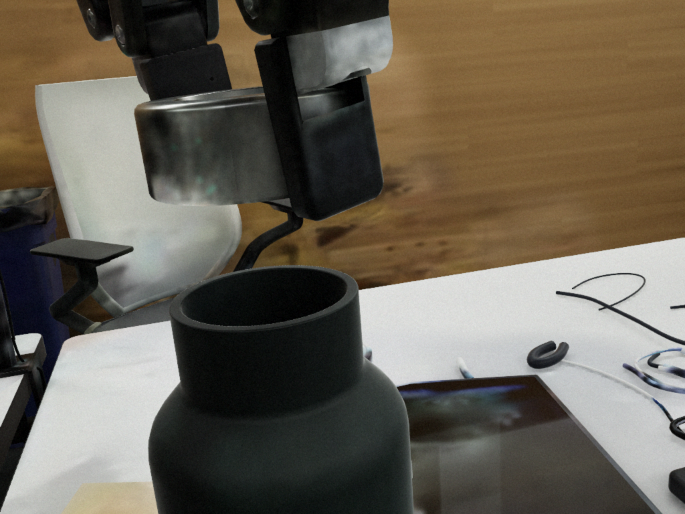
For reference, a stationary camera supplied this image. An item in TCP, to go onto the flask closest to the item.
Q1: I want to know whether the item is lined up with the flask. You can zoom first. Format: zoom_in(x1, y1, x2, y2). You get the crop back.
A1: zoom_in(70, 70, 460, 460)
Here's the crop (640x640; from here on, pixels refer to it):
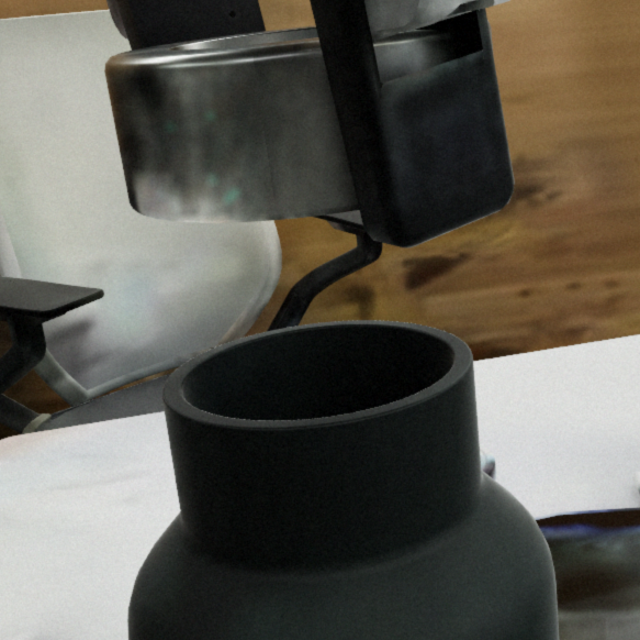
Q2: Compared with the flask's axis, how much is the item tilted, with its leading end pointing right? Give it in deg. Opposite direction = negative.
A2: 1.5
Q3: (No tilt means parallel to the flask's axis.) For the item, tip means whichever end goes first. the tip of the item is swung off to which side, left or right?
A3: right
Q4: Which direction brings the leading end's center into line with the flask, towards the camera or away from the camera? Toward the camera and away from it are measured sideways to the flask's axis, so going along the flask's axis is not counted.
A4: towards
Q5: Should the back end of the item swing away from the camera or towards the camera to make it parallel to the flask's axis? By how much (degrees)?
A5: away, 0.3°
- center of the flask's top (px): [319, 366]
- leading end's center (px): [319, 179]
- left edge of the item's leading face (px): [132, 203]
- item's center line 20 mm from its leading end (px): [300, 46]
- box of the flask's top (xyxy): [160, 318, 471, 428]
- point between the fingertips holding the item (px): [333, 227]
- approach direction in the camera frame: [0.08, 0.95, 0.29]
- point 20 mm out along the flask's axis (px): [304, 242]
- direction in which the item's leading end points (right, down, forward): [0.10, 0.95, 0.29]
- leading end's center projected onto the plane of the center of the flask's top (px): [338, 355]
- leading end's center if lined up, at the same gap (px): [297, 186]
